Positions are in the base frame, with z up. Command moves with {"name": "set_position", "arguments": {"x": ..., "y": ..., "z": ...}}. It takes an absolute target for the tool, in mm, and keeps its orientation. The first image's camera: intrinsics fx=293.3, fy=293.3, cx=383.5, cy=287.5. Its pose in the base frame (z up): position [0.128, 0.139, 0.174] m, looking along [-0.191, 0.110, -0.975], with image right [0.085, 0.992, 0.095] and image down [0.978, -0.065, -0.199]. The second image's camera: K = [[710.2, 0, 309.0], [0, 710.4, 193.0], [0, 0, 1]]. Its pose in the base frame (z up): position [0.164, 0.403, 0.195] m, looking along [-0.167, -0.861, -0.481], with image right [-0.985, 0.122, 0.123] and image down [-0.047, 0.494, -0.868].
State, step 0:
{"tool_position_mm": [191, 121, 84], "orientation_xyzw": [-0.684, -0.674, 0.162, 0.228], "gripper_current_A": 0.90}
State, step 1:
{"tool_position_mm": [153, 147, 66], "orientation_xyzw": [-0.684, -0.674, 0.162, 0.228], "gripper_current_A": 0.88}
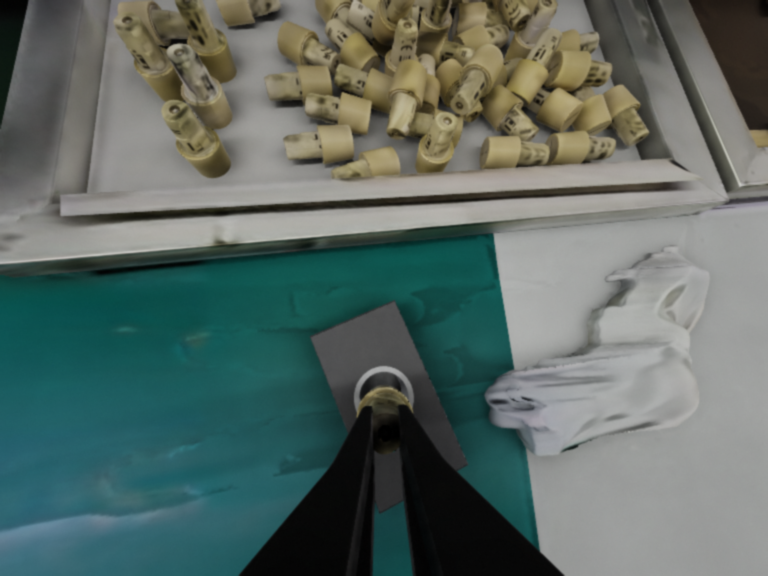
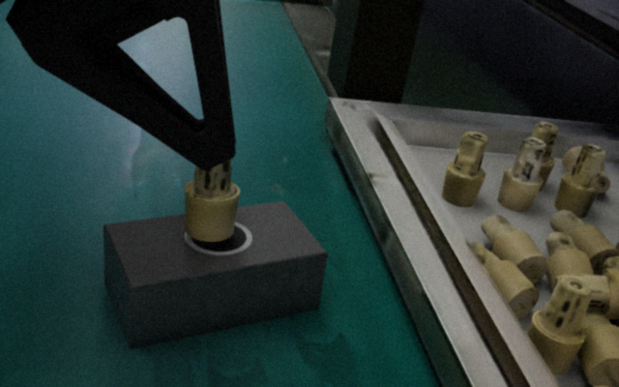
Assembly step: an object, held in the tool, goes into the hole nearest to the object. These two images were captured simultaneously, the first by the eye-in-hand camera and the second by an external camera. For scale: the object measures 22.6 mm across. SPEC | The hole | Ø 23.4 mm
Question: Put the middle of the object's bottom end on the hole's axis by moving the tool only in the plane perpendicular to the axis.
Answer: {"name": "set_position", "arguments": {"x": 149, "y": 147, "z": 66}}
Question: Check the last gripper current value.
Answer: 0.88 A
